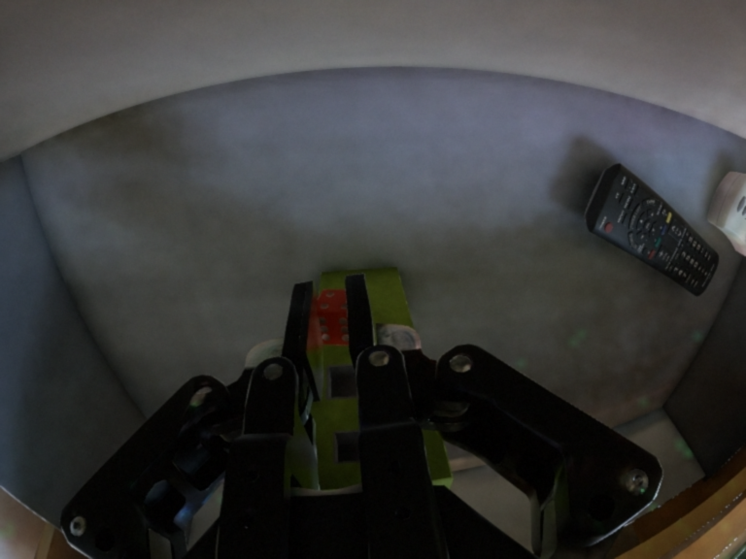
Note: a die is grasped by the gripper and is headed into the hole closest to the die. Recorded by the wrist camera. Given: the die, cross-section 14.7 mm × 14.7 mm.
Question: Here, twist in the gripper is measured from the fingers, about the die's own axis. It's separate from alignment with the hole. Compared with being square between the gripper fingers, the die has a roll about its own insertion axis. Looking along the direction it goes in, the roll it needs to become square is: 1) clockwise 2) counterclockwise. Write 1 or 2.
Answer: 2
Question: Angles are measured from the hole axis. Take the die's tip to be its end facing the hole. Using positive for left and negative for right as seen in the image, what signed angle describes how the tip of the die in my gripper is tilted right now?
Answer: -4°
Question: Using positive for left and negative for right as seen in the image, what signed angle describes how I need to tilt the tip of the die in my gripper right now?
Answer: 4°
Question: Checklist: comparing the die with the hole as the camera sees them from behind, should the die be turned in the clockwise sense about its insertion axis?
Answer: No
